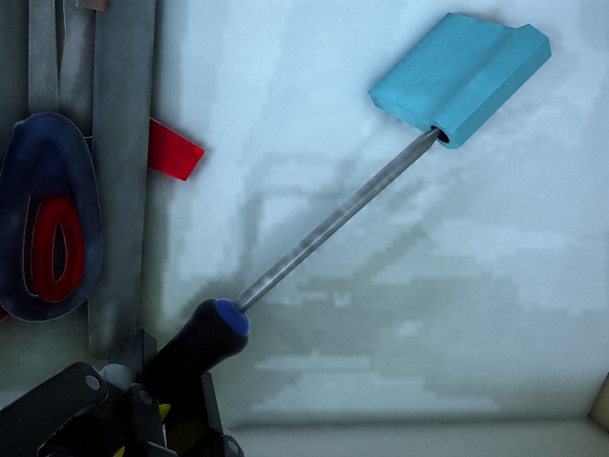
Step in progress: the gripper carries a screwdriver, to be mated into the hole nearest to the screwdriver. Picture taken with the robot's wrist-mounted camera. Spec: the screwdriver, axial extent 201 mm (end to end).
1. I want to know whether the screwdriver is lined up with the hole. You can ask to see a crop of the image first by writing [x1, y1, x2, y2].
[370, 100, 470, 200]
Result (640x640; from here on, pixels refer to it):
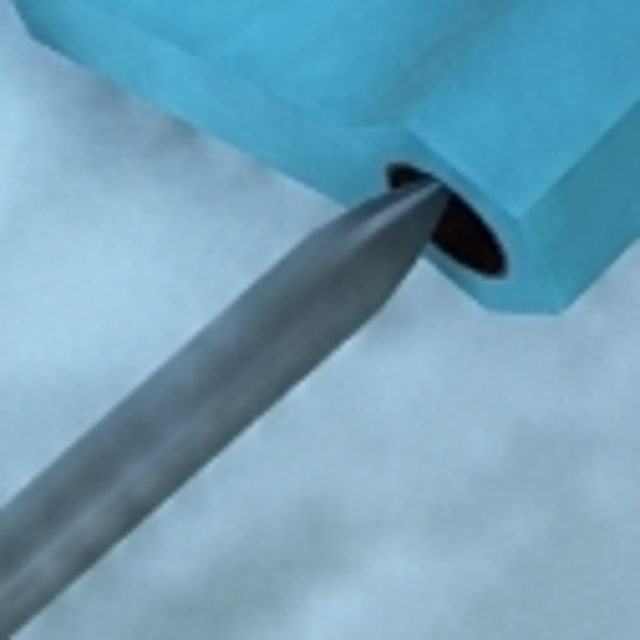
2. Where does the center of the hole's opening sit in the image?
[446, 221]
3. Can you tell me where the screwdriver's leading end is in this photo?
[441, 185]
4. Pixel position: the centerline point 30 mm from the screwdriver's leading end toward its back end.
[57, 537]
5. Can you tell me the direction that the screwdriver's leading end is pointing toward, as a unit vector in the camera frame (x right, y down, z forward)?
[0.73, -0.68, -0.06]
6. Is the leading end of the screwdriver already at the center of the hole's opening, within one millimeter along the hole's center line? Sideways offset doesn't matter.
Yes
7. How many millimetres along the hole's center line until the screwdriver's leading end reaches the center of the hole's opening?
0 mm
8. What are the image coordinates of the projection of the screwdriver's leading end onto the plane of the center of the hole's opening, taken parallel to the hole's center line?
[445, 181]
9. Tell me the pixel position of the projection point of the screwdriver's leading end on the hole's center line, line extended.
[442, 224]
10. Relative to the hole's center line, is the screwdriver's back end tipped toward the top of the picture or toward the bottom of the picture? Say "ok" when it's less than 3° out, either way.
ok
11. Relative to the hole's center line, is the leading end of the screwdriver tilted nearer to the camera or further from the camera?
Nearer
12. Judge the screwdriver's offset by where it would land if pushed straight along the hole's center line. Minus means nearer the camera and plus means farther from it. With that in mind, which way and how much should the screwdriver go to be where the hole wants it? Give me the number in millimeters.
+5 mm
